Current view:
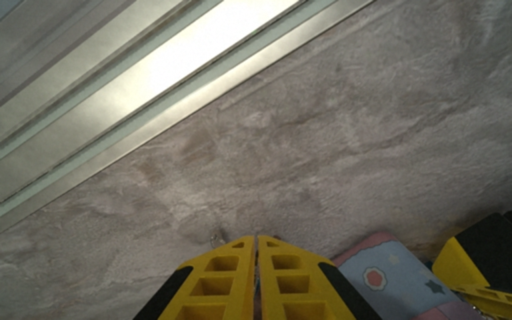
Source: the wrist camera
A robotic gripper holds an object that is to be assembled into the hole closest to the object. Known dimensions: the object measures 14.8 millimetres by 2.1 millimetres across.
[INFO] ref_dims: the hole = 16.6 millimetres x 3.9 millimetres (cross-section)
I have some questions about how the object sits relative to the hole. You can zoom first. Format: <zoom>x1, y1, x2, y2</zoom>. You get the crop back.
<zoom>210, 220, 310, 320</zoom>
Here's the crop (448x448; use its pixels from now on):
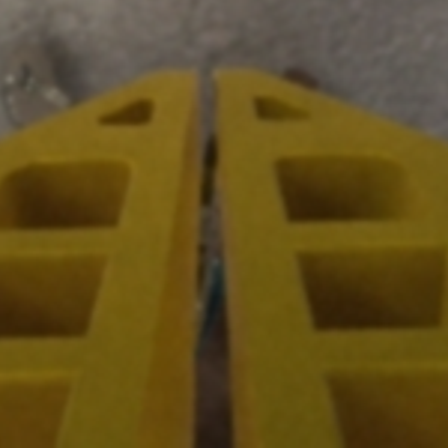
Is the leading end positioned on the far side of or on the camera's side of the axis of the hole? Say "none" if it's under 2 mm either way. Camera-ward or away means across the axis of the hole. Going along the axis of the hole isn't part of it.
none
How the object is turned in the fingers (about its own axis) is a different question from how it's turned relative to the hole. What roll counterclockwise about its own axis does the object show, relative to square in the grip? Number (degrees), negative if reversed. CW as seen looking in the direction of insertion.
-14
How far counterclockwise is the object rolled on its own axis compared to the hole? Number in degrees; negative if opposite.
+10
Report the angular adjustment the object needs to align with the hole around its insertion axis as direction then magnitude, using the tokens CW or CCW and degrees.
CW 10
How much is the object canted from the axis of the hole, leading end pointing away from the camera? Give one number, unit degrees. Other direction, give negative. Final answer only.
-1
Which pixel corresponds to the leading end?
[197, 318]
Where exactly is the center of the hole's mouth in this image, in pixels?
[190, 327]
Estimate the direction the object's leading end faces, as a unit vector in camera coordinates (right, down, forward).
[-0.07, 0.94, 0.33]
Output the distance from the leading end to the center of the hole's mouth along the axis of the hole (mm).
2.9
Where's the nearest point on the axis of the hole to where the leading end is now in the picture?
[192, 313]
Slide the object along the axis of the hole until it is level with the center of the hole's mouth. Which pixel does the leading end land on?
[195, 333]
